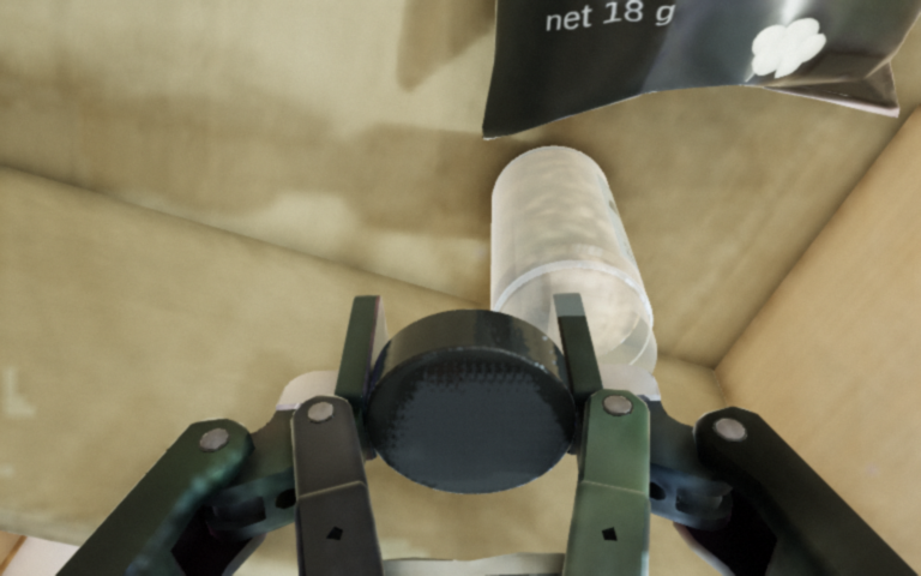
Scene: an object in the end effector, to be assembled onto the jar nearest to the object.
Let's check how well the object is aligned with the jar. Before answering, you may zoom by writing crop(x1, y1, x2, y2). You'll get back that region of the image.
crop(150, 16, 710, 576)
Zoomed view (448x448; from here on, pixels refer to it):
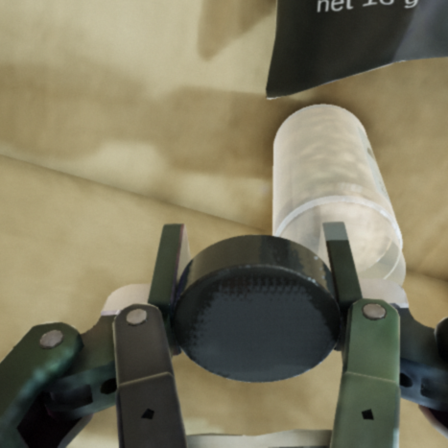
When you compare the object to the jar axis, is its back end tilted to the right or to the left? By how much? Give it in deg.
right, 1 degree
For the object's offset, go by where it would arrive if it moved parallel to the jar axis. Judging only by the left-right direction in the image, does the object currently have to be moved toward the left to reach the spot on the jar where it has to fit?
No
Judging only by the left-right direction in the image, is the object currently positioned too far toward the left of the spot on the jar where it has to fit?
Yes
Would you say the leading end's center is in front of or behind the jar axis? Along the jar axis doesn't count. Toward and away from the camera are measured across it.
in front
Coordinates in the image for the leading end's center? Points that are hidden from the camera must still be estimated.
(256, 297)
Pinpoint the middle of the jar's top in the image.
(340, 276)
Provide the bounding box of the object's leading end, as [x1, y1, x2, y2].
[178, 233, 335, 349]
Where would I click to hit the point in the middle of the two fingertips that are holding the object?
(255, 243)
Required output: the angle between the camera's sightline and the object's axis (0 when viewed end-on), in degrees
44 degrees
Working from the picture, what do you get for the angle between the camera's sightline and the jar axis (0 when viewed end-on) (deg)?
43 degrees
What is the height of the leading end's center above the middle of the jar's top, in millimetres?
14 mm
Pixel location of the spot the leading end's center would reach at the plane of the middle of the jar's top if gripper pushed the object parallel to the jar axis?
(257, 264)
